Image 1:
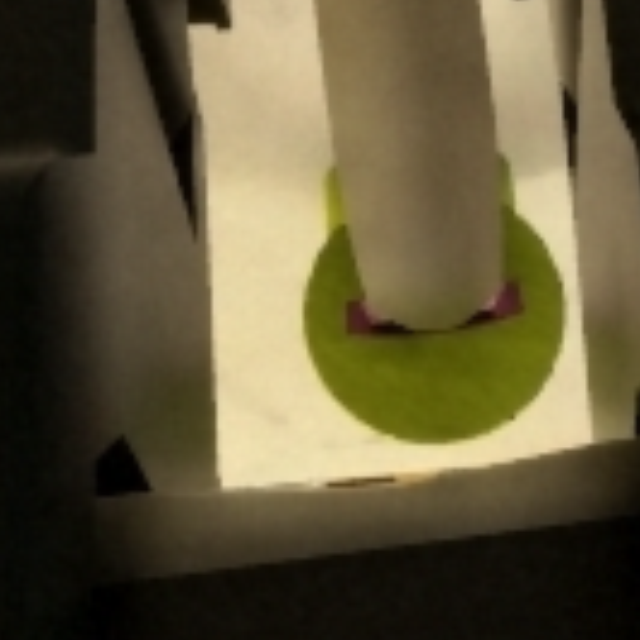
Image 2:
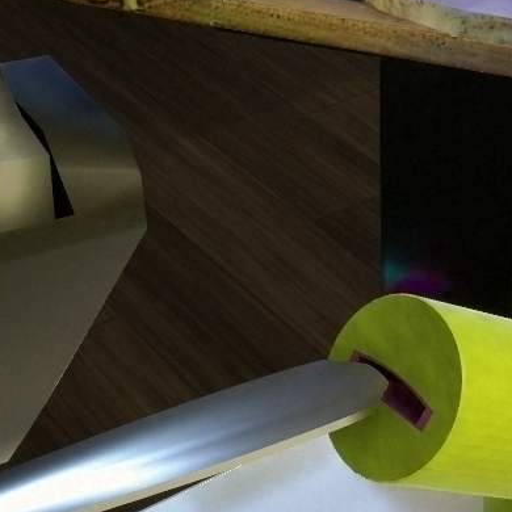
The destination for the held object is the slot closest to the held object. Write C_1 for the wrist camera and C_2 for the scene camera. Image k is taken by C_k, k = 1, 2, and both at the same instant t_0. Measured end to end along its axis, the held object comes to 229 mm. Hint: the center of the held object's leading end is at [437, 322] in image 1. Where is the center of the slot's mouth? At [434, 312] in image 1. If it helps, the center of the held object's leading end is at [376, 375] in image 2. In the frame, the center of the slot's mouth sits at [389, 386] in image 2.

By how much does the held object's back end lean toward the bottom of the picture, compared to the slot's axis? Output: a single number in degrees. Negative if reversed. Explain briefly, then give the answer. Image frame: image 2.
Leading end at [376, 375]
50 mm back along its center line: [132, 460]
If it were straight, that would be at [161, 334]
The difference has a component of 131.6 px toward the bottom of the picture
At about 6.39 px/mm, that's 131.6 / 6.39 = 20.6 mm
Its back end leans asin(20.6 / 50) = 24° that way, so its leading end points toward the top of the picture
Final answer: 24

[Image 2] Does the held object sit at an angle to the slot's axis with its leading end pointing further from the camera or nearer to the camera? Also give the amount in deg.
9 degrees nearer

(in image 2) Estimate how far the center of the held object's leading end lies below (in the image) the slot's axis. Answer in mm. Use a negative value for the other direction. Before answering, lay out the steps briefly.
Leading end at [376, 375], slot at [389, 386]
Gap along the axis ≈ 4.3 mm
Pushed straight in, it lands at [392, 378]
Its miss has a component of 9.0 px toward the top of the picture
Scale that way ≈ 5.62 px/mm
Offset = 9.0 / 5.62 = 1.6 mm
Final answer: -1.6

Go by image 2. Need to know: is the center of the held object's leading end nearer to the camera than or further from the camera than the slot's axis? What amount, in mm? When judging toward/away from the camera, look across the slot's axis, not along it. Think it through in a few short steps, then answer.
Leading end at [376, 375], slot at [389, 386]
Gap along the axis ≈ 4.3 mm
Pushed straight in, it lands at [392, 378]
Its miss has a component of 2.0 px nearer to the camera
Scale that way ≈ 4.16 px/mm
Offset = 2.0 / 4.16 = 0.5 mm
Final answer: 0.5 mm nearer
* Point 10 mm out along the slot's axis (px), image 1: [435, 304]
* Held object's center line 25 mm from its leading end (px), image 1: [422, 209]
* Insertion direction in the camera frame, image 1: [-0.04, 0.19, 0.98]
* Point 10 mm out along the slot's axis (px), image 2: [351, 379]
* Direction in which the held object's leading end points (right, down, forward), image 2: [0.82, -0.21, 0.53]
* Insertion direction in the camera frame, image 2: [0.72, 0.20, 0.66]
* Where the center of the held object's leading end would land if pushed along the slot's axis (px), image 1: [437, 324]
